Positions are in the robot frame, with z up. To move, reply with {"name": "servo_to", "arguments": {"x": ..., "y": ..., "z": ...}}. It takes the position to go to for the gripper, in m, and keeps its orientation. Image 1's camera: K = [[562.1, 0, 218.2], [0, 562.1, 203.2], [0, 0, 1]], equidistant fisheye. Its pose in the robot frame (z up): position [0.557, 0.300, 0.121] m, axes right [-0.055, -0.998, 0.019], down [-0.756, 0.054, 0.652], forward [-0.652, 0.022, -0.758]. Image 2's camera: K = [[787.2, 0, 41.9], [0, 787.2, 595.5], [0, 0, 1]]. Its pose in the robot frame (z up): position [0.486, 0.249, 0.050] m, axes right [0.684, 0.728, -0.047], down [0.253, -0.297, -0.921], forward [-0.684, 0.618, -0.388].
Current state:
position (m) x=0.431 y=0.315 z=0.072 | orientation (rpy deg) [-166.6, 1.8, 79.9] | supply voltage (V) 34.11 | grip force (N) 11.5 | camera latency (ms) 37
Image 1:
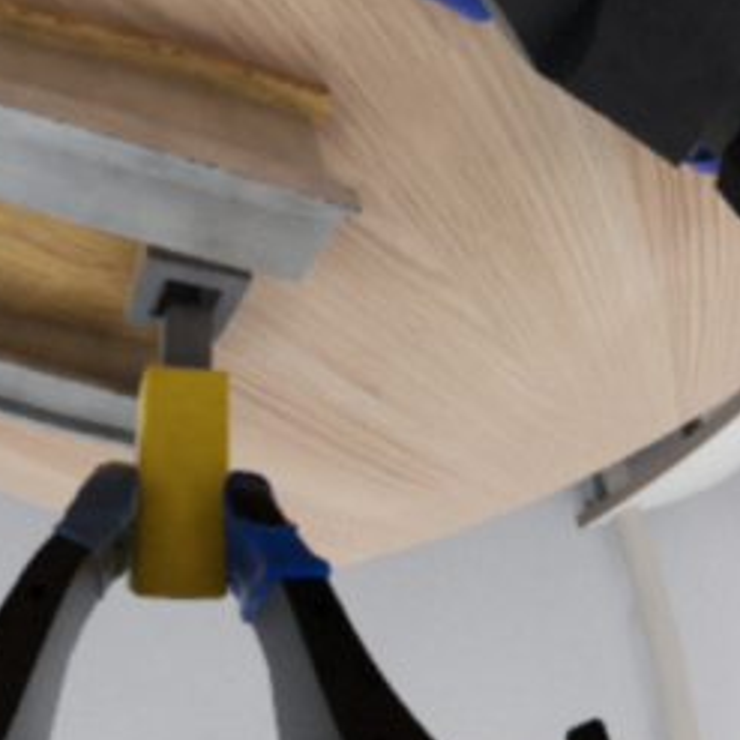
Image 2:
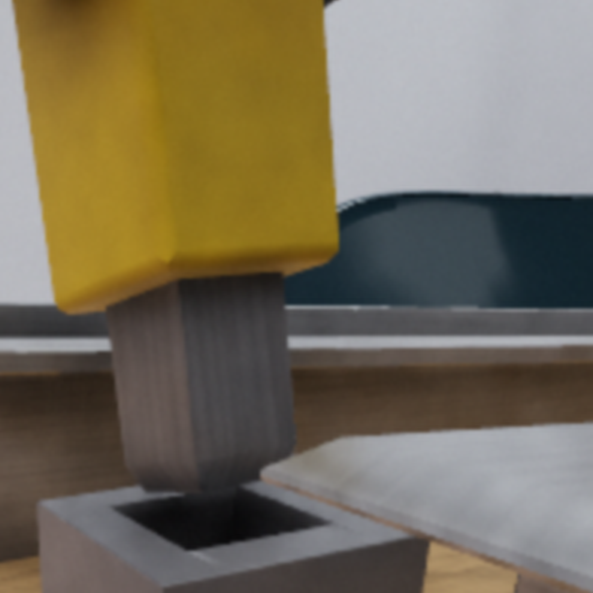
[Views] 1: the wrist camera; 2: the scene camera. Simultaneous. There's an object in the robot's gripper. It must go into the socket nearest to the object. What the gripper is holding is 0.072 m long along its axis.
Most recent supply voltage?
34.11 V
